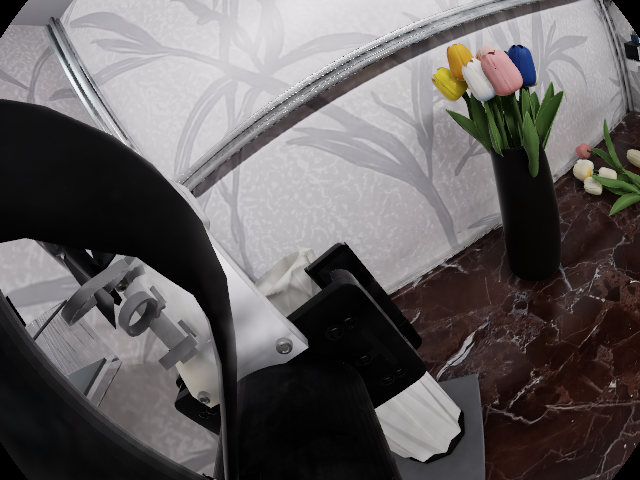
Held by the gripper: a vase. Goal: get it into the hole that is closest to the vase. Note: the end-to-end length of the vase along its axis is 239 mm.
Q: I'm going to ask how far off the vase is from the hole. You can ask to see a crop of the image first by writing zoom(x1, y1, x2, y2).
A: zoom(230, 110, 600, 480)
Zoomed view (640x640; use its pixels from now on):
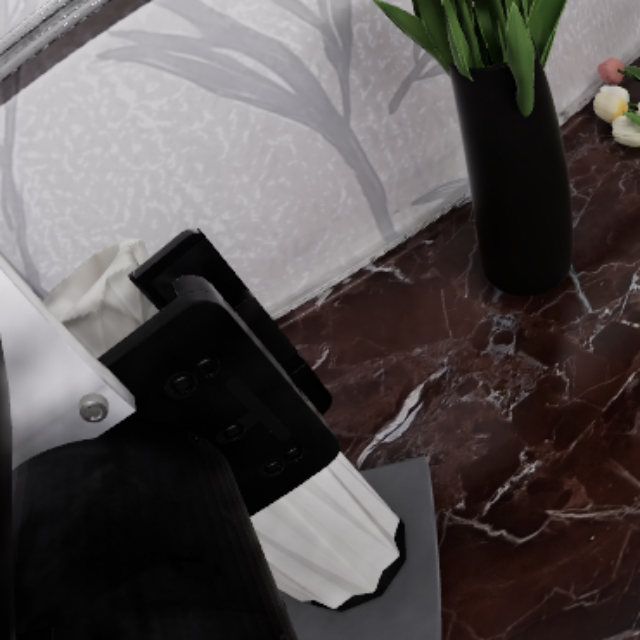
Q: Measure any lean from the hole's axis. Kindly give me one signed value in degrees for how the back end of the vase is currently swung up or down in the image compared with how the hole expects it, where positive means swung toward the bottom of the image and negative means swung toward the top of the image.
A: -11.8°
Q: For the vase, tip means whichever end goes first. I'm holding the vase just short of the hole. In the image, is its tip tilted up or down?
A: Down
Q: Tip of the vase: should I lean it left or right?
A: Left.
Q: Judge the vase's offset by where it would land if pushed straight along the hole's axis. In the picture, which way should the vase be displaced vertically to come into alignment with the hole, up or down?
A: Up
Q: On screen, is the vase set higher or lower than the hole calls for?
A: lower
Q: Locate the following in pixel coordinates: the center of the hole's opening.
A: [343, 550]
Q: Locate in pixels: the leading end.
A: [342, 550]
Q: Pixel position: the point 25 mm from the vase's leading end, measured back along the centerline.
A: [325, 538]
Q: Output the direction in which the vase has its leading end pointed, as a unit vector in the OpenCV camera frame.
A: [0.64, 0.74, 0.18]
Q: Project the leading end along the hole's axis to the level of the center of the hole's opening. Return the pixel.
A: [349, 555]
